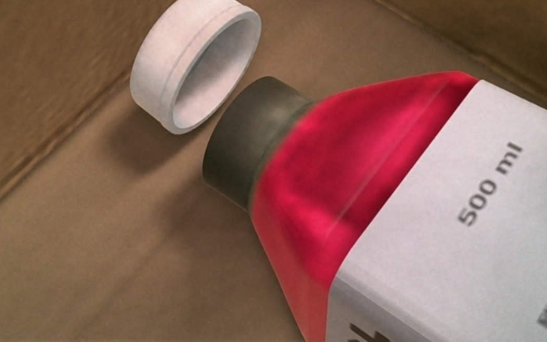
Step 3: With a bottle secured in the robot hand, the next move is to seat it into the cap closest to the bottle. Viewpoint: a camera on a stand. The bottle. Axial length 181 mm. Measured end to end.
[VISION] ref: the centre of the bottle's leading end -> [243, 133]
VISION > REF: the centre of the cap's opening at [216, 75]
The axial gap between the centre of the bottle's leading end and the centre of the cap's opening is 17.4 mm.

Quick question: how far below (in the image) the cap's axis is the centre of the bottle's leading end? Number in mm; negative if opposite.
8.7
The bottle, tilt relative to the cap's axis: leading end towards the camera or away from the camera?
away
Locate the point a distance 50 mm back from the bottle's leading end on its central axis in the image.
[403, 231]
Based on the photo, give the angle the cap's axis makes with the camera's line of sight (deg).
70°
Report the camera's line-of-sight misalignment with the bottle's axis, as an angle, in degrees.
66°
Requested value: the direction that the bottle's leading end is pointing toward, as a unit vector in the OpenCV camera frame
[-0.76, -0.48, 0.43]
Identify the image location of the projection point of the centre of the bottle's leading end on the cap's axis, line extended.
[263, 109]
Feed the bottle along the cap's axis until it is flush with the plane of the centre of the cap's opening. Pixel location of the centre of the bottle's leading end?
[196, 98]
